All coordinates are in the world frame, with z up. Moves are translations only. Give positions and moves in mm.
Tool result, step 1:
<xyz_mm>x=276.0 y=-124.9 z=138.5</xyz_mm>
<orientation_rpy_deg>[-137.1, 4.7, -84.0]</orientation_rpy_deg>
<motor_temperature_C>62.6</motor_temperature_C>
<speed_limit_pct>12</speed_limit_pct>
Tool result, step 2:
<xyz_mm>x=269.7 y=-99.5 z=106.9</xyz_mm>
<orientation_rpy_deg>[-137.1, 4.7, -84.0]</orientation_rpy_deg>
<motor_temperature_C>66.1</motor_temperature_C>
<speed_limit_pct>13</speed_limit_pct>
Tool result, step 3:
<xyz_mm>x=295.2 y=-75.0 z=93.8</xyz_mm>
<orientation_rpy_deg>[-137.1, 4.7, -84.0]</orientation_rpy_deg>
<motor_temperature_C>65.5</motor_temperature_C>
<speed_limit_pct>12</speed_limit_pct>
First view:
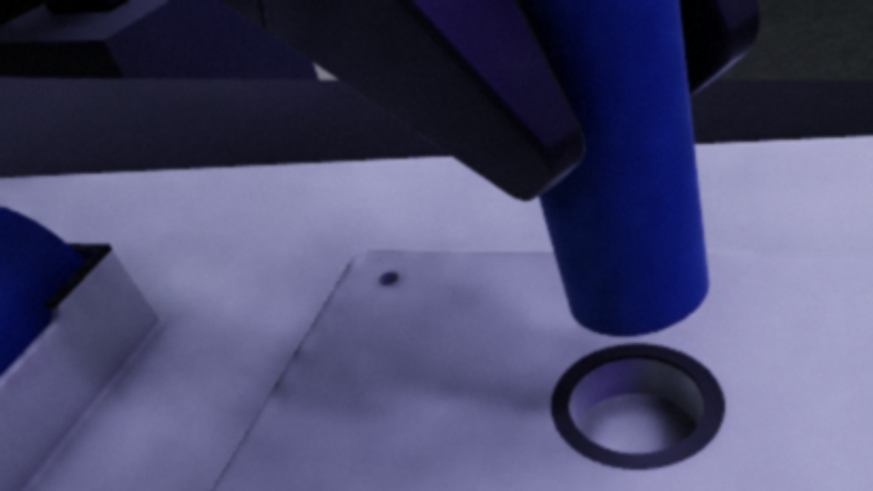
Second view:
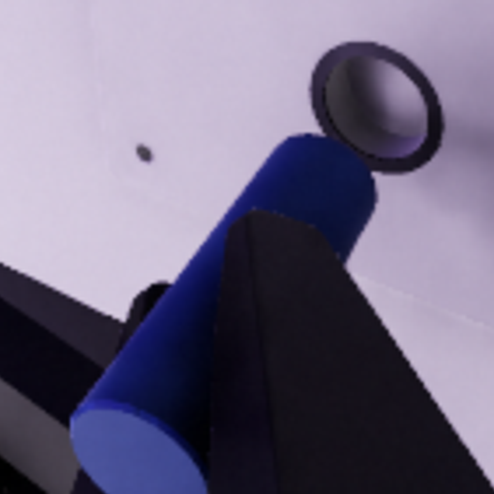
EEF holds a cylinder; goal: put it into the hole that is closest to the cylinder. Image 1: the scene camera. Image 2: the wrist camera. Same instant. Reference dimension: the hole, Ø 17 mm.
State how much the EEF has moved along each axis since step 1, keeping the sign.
x=19.2 y=49.9 z=-44.7
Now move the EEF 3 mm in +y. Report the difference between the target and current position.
x=0.0 y=3.0 z=0.0
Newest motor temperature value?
65.5 C
